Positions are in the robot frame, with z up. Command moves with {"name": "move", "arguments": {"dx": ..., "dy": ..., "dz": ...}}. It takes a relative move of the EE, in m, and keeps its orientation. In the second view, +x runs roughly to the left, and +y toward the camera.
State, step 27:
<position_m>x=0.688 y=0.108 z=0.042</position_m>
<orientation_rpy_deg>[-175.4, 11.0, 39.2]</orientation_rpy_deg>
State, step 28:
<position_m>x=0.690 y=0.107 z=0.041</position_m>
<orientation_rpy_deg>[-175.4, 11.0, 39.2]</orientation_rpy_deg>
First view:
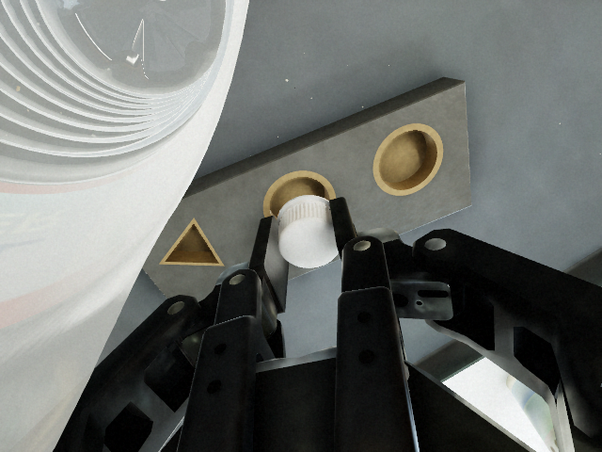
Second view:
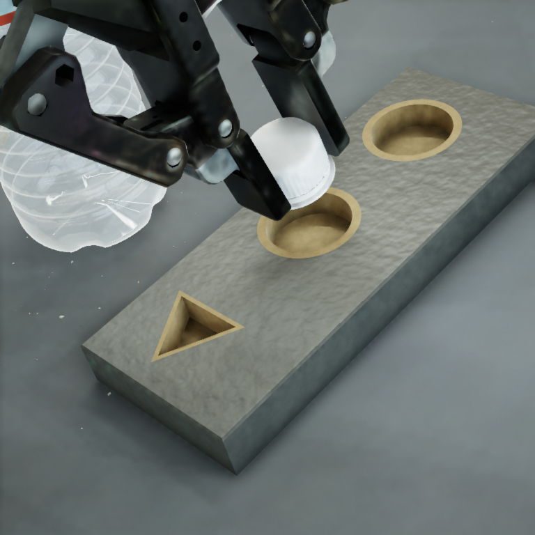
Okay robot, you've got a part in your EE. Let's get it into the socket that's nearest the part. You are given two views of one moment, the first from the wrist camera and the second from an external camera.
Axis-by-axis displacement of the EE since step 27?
x=0.002 y=-0.001 z=-0.001
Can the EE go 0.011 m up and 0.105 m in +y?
{"name": "move", "arguments": {"dx": 0.000, "dy": 0.105, "dz": 0.011}}
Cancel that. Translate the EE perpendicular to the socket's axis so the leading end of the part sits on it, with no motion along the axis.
{"name": "move", "arguments": {"dx": -0.001, "dy": 0.001, "dz": 0.000}}
